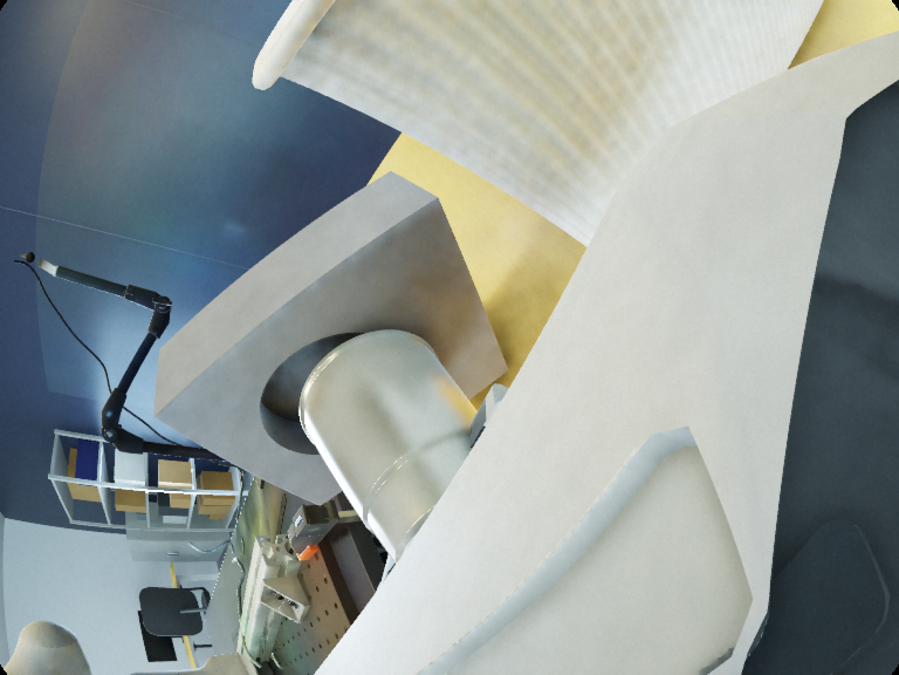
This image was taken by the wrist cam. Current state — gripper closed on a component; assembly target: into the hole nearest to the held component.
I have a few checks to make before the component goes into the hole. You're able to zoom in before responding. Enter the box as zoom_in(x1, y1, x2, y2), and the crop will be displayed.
zoom_in(160, 310, 500, 650)
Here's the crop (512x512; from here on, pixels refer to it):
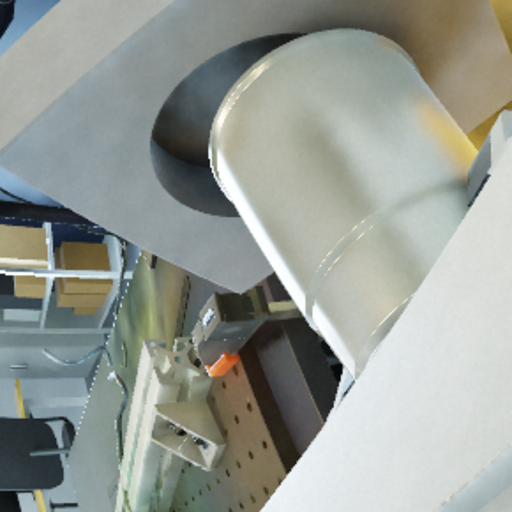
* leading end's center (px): [321, 131]
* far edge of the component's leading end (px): [353, 196]
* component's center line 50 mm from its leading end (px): [411, 261]
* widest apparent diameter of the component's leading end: 229 px
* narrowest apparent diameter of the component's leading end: 167 px
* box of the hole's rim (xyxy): [149, 32, 381, 217]
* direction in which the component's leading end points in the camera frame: [-0.53, -0.47, 0.71]
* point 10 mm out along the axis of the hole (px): [283, 161]
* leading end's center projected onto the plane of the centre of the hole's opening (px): [316, 122]
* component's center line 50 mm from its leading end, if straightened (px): [406, 275]

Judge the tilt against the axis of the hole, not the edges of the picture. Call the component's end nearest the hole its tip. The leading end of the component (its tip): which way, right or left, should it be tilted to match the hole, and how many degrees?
Right, 2.6°

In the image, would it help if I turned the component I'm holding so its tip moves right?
Yes

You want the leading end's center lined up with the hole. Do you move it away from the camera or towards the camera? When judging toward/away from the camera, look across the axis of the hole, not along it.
towards

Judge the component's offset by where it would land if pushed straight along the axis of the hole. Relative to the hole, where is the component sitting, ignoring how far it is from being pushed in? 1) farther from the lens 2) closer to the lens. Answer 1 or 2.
1

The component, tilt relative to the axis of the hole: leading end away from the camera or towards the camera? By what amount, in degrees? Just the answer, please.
away, 5.4 deg

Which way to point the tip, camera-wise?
Toward the camera.
